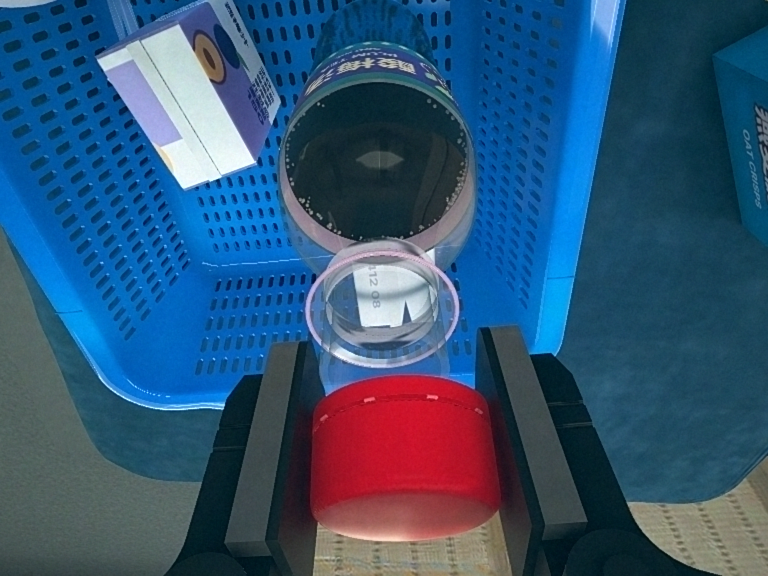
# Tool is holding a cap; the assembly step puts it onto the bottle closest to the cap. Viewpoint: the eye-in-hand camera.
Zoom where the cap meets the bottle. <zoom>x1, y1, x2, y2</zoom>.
<zoom>210, 216, 570, 576</zoom>
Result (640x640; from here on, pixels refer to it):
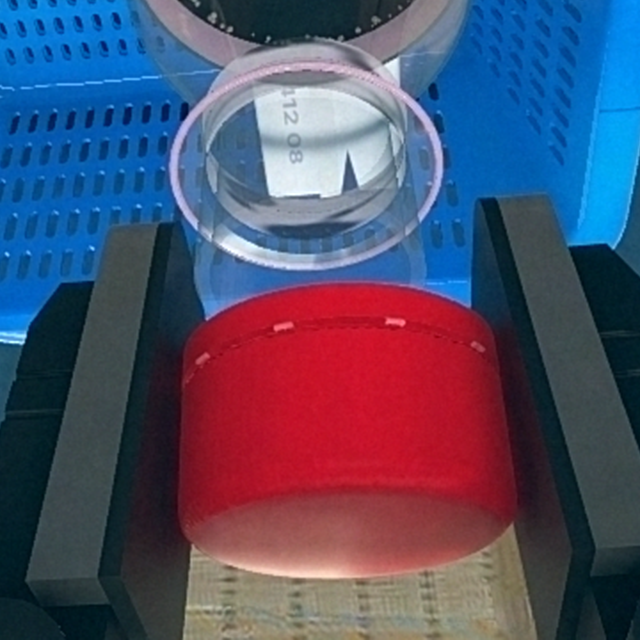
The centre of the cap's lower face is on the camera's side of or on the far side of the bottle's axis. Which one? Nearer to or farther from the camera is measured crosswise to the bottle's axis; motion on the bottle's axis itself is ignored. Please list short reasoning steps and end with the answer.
Leading end at (339, 358), bottle at (310, 278)
Gap along the axis ≈ 9.8 mm
Pushed straight on, it lands at (334, 283)
Its miss has a component of 5.9 px away from the camera
Scale that way ≈ 6.35 px/mm
Offset = 5.9 / 6.35 = 0.9 mm
=> Far side
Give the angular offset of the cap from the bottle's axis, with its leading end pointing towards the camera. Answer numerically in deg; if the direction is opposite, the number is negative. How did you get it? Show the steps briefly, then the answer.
Leading end at (339, 358)
10 mm back along its center line: (344, 459)
If it were straight, that would be at (345, 448)
The difference has a component of 13.5 px away from the camera
At about 6.16 px/mm, that's 13.5 / 6.16 = 2.2 mm
Its back end leans asin(2.2 / 10) = 13° that way, so its leading end points towards the camera
=> +13
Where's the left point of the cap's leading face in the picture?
(185, 364)
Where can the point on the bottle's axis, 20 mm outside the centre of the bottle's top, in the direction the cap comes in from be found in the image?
(316, 445)
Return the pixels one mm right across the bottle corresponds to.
9.3
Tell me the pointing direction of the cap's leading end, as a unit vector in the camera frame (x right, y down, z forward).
[-0.03, -0.78, 0.63]
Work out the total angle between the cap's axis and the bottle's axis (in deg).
13°
